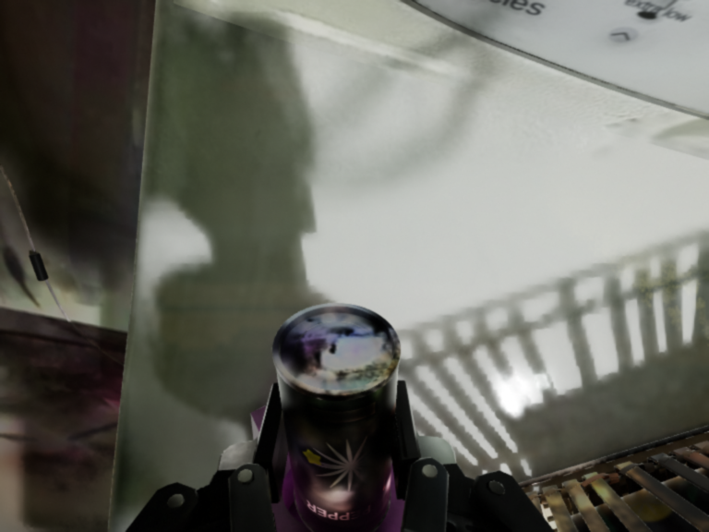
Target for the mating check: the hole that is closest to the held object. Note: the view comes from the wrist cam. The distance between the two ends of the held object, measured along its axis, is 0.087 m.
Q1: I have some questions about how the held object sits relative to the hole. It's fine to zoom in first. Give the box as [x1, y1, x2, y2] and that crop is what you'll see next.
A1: [190, 202, 520, 532]
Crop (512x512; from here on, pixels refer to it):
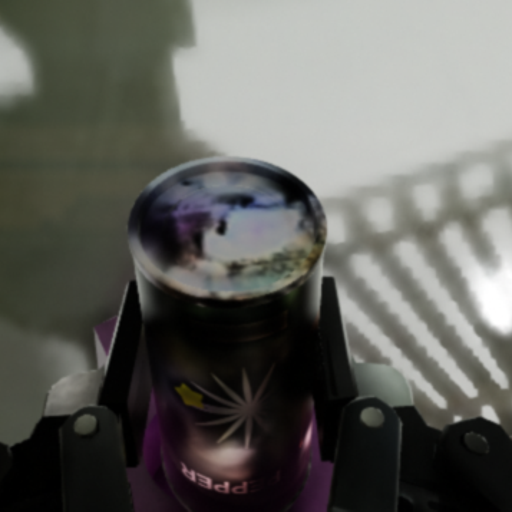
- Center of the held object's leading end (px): [236, 446]
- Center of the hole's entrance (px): [216, 441]
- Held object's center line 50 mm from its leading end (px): [231, 333]
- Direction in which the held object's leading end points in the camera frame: [0.01, 0.83, 0.55]
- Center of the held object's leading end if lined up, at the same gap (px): [215, 427]
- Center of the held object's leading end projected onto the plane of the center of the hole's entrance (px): [236, 460]
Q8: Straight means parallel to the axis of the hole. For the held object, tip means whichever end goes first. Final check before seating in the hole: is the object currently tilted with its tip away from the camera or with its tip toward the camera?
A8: It is tilted with its tip 14° away from the camera.
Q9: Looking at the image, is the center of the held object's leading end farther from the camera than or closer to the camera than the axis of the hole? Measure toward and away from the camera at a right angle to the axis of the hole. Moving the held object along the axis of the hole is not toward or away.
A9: Closer
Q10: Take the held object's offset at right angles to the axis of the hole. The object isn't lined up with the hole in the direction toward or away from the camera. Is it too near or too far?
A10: Too near
